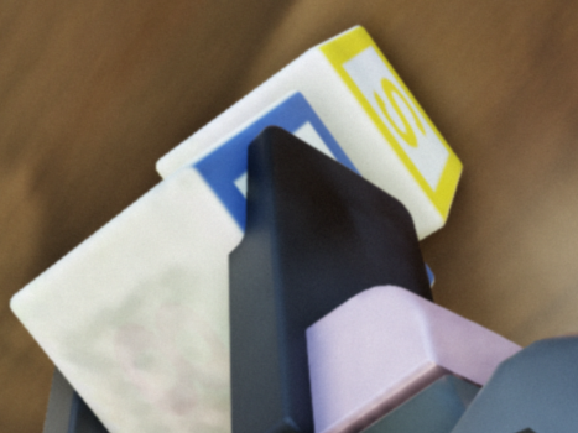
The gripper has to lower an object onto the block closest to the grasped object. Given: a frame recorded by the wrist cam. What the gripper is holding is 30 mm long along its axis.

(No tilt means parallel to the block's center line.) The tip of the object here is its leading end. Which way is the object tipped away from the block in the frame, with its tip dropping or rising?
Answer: rising
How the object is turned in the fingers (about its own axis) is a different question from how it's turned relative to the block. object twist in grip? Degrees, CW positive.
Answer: +8°
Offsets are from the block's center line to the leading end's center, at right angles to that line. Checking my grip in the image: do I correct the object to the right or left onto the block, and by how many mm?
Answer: Right, 1 mm
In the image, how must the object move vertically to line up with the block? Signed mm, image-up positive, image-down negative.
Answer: +5 mm
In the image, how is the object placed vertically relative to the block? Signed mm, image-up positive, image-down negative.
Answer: -5 mm
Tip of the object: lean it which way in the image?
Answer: Left
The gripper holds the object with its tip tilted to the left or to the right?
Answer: The tip is tilted to the right.
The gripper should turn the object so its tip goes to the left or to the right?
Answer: So the tip goes to the left.
